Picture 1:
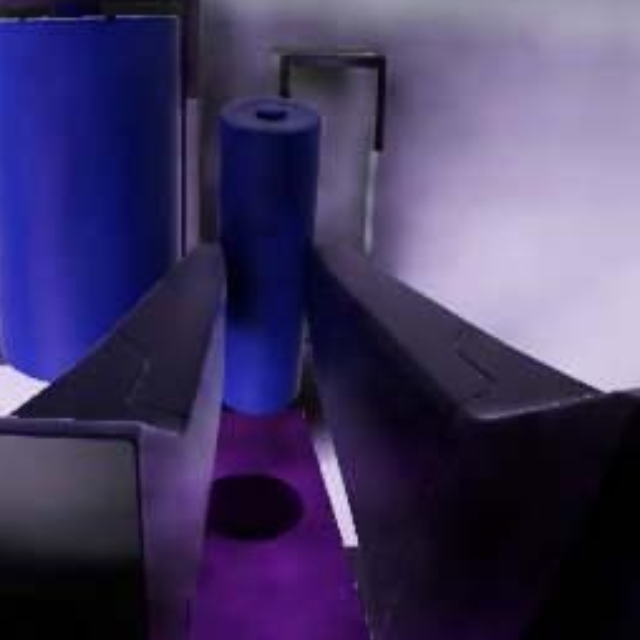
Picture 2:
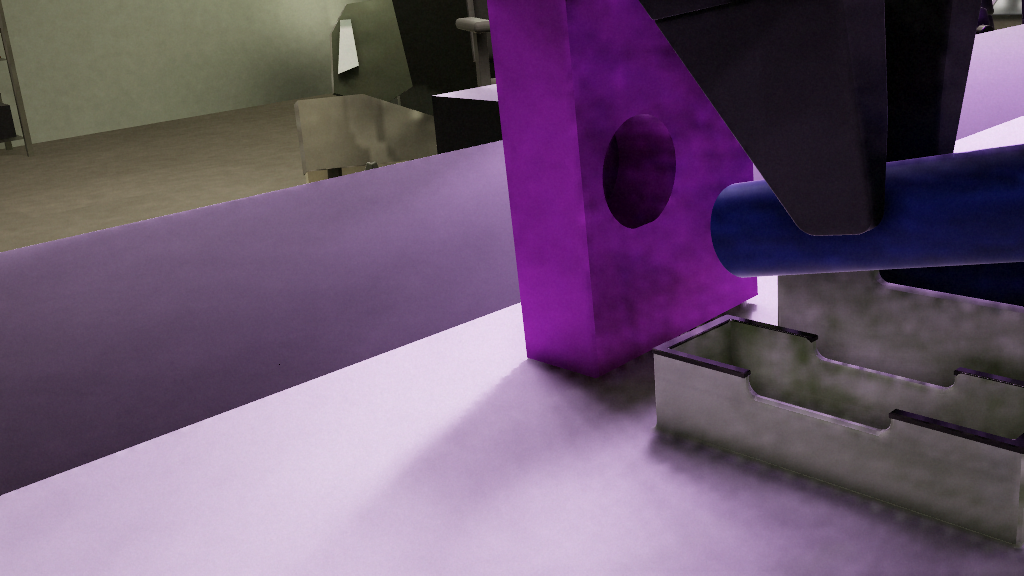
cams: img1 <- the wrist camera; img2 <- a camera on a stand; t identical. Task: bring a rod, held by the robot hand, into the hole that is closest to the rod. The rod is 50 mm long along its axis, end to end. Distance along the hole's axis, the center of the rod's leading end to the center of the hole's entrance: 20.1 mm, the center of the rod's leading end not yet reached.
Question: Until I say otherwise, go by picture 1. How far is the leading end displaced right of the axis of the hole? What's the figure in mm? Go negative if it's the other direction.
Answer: 0
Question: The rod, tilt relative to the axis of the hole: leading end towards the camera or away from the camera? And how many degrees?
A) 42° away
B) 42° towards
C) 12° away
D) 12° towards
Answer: C
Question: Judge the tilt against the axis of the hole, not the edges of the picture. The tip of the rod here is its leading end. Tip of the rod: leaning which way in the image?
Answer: Left
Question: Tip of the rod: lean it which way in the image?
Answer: Right
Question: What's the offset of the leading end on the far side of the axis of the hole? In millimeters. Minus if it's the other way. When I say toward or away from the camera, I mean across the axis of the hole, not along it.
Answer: +7
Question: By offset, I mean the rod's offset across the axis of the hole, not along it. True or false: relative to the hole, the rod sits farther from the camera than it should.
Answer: True
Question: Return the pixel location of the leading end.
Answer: [256, 387]
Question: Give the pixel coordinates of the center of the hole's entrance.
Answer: [249, 505]
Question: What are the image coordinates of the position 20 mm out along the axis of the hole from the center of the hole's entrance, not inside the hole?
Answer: [254, 410]
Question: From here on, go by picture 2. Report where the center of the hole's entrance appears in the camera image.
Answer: [640, 171]
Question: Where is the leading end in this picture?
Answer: [737, 230]
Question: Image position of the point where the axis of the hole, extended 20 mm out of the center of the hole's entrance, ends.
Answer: [739, 183]
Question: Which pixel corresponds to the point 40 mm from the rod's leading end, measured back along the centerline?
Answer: [985, 206]
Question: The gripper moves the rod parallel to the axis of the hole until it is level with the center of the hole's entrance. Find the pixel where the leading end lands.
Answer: [639, 215]
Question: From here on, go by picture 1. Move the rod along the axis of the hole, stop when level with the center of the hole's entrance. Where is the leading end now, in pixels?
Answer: [252, 480]
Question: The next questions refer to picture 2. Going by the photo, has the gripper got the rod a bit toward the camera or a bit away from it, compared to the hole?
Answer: A bit away from the camera, 1 mm.
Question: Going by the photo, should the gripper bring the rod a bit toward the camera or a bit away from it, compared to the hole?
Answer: A bit toward the camera, 1 mm.
